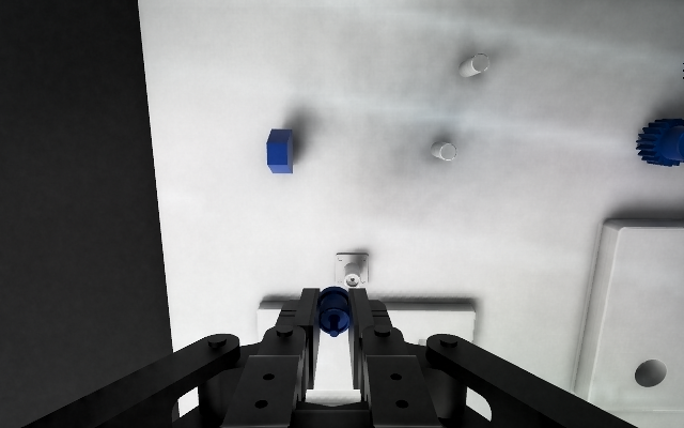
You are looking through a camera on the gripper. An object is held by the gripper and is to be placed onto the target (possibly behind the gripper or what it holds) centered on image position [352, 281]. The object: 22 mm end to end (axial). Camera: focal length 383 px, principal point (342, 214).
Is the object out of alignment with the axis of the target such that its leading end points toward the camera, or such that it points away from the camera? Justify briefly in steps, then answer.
If it were straight, the object would be seen about 26° from end-on
It's seen about 35° from end-on
Its back end leans 35 - 26 = 9° away from the camera, so its leading end points toward the camera
Answer: Toward
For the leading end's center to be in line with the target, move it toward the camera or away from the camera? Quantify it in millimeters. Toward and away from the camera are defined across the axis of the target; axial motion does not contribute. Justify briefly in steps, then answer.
Leading end at (334, 299), target at (352, 281)
Gap along the axis ≈ 26.7 mm
Pushed straight on, it lands at (335, 275)
Its miss has a component of 6.2 px toward the camera
Scale that way ≈ 1.89 px/mm
Offset = 6.2 / 1.89 = 3.3 mm
Answer: 3.3 mm away
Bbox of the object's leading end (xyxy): [317, 285, 350, 313]
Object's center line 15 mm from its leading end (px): (334, 322)
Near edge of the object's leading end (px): (333, 285)
